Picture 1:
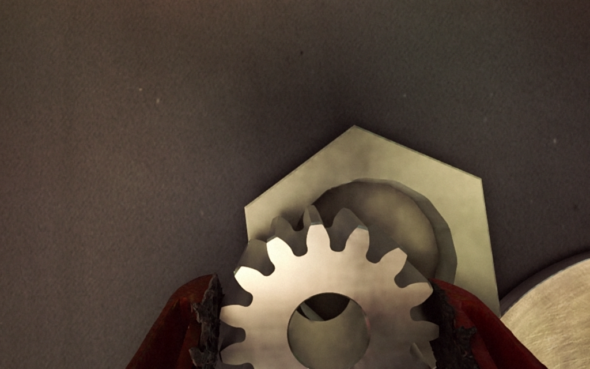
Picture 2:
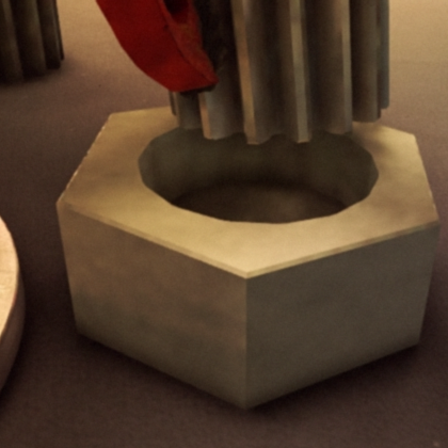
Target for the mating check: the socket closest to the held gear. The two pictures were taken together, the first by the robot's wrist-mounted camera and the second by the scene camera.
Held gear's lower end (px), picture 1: [320, 290]
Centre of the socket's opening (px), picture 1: [372, 262]
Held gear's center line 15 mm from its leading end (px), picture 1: [324, 313]
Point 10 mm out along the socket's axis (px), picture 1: [379, 267]
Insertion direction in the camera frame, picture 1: [0.00, 0.05, 1.00]
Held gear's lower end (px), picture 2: [282, 106]
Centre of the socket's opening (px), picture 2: [261, 162]
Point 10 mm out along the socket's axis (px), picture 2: [262, 111]
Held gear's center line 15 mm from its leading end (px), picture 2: [276, 29]
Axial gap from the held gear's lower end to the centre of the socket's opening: 5 mm
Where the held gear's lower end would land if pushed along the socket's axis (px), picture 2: [281, 131]
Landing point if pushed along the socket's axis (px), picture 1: [319, 286]
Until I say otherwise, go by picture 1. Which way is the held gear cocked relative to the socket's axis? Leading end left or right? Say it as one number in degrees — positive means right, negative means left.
0
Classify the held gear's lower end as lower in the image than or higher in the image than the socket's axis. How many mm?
6 mm lower
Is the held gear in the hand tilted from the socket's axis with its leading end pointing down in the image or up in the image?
Up
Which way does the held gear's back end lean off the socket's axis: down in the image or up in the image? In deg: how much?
8° down
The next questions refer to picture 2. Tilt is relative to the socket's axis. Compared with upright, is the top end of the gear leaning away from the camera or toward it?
away
